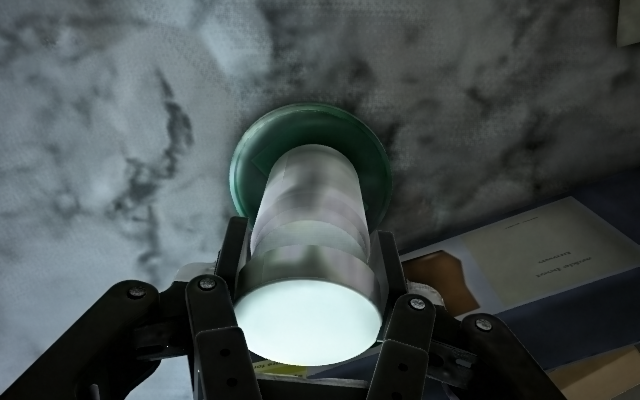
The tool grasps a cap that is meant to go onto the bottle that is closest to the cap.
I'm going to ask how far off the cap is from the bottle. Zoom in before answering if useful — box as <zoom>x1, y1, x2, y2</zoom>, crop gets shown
<zoom>160, 160, 380, 380</zoom>
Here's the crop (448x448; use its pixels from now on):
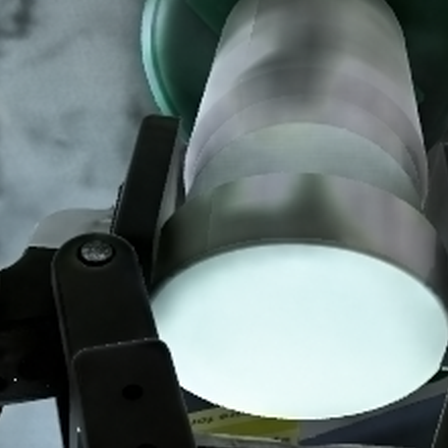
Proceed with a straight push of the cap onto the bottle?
Not yet. Tilt the cap's rear end 20 degrees nearer to the camera, pivoting on its leading end. Then guide it straight on.
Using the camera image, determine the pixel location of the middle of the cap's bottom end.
(299, 272)
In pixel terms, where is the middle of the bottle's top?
(303, 233)
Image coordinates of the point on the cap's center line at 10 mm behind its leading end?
(297, 322)
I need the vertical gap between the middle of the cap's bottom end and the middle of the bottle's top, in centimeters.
1.24 cm
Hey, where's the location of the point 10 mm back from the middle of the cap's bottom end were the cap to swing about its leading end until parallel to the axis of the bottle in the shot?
(298, 307)
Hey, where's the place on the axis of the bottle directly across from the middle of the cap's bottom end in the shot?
(301, 271)
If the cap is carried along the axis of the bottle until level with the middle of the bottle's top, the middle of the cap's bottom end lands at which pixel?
(302, 234)
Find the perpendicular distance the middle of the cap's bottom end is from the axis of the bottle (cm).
0.03 cm
